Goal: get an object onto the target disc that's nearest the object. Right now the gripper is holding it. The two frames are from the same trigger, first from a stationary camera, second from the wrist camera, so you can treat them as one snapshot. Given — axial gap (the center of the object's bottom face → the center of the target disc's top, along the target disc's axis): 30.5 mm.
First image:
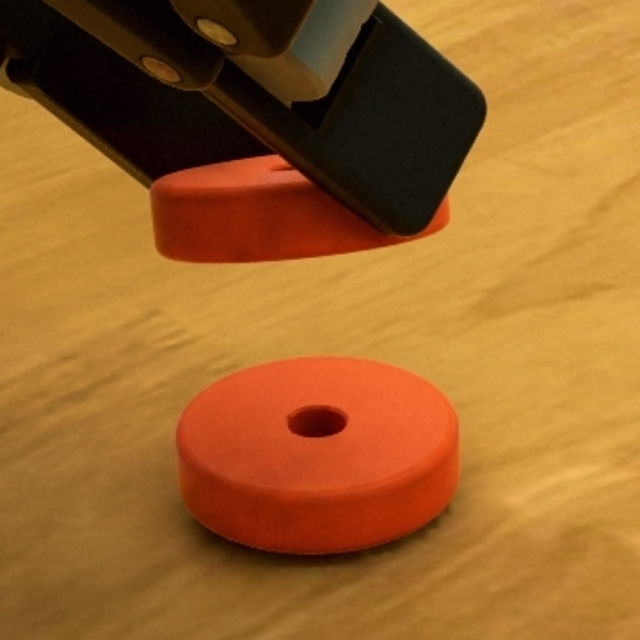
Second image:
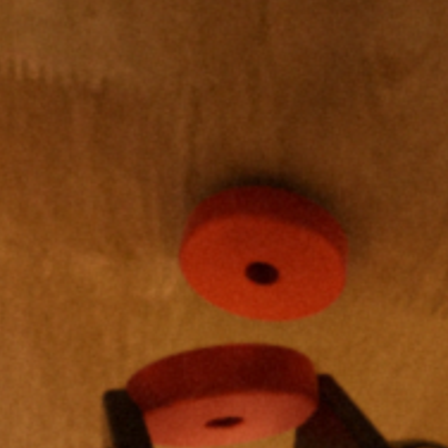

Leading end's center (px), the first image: (304, 241)
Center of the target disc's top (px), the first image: (316, 421)
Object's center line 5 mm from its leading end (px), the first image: (300, 202)
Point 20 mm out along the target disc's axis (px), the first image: (311, 287)
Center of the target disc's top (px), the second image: (261, 274)
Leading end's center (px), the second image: (218, 376)
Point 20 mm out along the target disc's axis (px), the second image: (248, 350)
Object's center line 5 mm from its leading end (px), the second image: (222, 400)
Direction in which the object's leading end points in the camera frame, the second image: [-0.07, -0.93, 0.35]
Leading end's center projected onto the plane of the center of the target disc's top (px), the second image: (241, 255)
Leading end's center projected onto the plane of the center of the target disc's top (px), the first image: (312, 448)

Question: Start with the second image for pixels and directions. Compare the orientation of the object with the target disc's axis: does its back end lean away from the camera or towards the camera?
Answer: Away

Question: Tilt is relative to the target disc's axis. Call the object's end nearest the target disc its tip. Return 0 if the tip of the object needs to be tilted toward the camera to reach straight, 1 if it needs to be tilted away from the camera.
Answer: 1

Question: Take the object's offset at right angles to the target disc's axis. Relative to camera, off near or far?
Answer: Near

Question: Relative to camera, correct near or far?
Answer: Far

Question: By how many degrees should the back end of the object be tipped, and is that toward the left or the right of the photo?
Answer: 17°, toward the left.

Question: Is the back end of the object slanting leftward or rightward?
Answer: It slants rightward.
